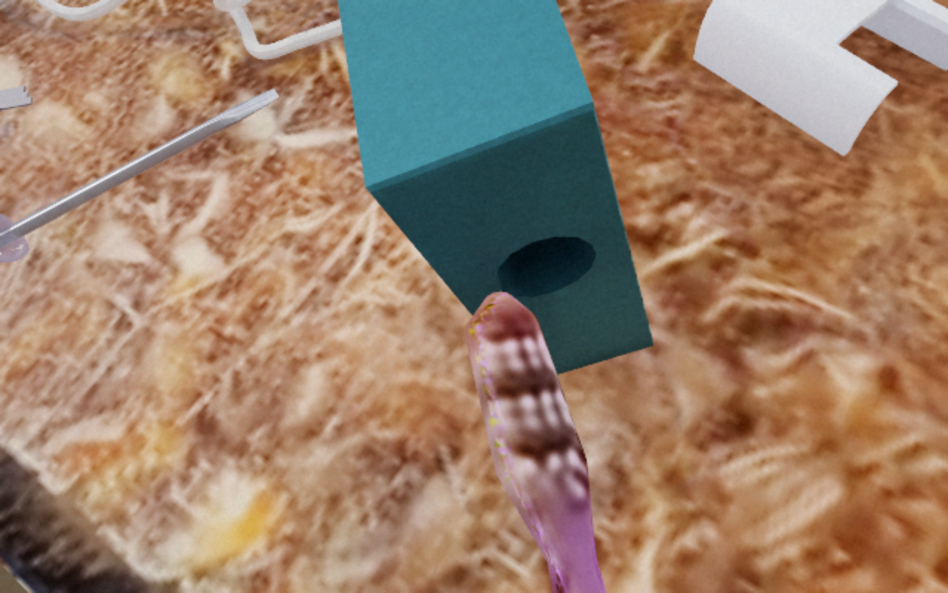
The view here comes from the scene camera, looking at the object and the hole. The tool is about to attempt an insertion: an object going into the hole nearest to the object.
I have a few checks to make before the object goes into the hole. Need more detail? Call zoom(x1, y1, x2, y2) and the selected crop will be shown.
zoom(210, 10, 790, 590)
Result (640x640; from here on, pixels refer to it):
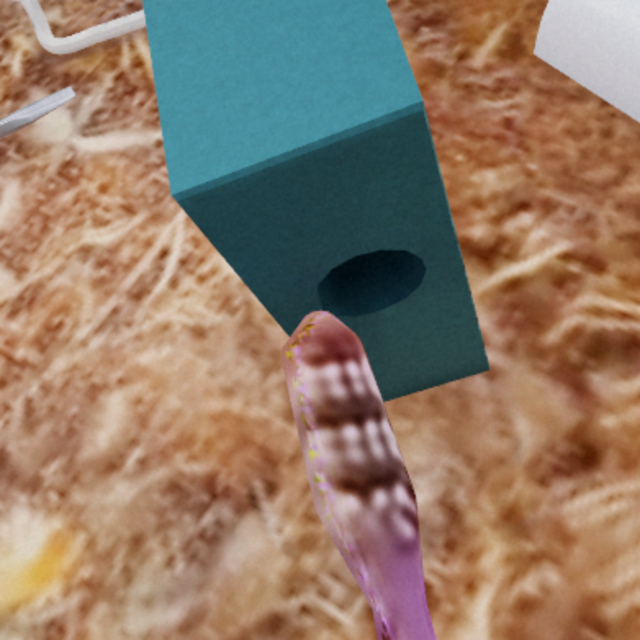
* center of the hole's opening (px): (368, 285)
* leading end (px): (315, 323)
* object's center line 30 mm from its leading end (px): (367, 532)
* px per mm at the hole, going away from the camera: 3.1
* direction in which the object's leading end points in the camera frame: [-0.20, -0.86, 0.46]
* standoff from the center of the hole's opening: 8.3 mm
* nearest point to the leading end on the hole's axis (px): (381, 331)
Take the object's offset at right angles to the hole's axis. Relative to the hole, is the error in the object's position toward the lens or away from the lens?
Toward the lens
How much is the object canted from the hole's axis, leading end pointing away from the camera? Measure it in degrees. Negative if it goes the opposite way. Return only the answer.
0
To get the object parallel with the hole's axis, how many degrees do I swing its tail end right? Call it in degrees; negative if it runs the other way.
-1
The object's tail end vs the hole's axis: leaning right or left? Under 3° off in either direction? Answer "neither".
neither
